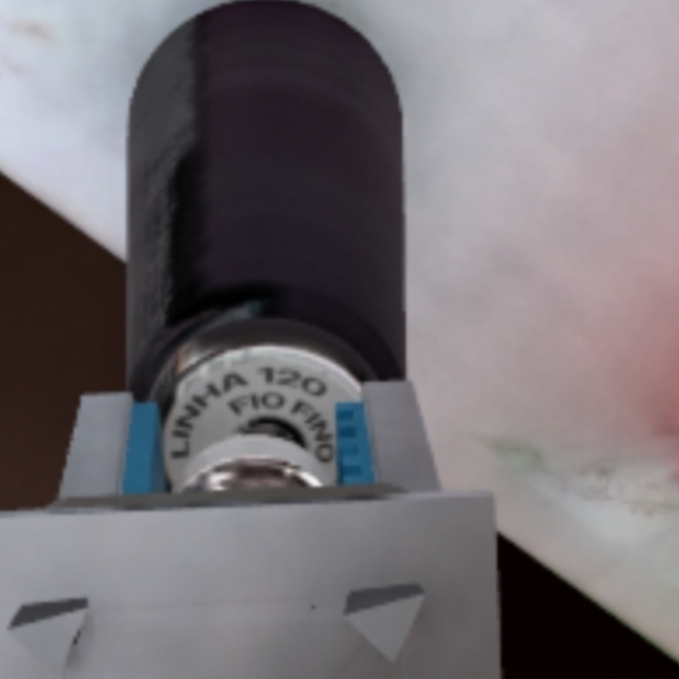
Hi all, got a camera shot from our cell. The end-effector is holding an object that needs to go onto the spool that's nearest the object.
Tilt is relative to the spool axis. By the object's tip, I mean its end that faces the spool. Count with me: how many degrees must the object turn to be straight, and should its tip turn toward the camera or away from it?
13 degrees, toward the camera.
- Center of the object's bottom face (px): (254, 513)
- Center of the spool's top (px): (266, 450)
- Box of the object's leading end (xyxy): [168, 432, 341, 592]
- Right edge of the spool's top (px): (390, 449)
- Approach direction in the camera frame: [0.01, -0.54, 0.84]
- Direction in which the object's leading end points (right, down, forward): [0.02, -0.32, 0.95]
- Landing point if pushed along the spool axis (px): (254, 453)
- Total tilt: 13°
